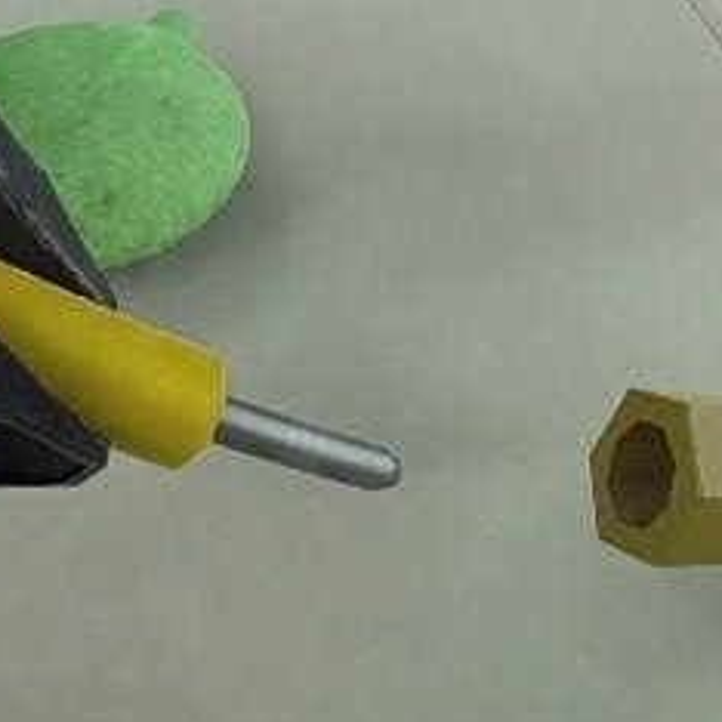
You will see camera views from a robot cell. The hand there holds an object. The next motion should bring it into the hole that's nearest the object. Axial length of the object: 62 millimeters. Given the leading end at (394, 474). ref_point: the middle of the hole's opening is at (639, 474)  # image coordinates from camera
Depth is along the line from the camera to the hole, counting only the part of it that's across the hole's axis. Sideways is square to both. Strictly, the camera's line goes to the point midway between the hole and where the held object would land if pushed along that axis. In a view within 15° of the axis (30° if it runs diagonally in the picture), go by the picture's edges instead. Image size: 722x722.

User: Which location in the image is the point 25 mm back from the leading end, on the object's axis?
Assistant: (220, 419)
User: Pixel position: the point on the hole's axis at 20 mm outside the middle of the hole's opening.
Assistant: (514, 466)
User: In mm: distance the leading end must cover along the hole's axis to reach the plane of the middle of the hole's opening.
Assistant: 34.9 mm
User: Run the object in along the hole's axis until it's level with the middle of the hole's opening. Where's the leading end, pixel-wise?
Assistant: (622, 492)
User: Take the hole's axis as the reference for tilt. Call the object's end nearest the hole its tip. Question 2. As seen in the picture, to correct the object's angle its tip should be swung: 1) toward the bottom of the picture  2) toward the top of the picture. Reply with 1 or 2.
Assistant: 2
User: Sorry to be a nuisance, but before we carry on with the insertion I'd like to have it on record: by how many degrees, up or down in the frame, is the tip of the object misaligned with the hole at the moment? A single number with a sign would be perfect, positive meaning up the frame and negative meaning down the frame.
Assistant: -8°
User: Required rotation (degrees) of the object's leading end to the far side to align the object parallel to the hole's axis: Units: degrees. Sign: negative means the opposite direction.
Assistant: -11
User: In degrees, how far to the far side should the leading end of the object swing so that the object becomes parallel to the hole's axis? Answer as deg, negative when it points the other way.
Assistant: -11
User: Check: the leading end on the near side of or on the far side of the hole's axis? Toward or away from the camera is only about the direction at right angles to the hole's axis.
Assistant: Far side
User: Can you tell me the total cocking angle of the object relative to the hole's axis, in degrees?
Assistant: 14
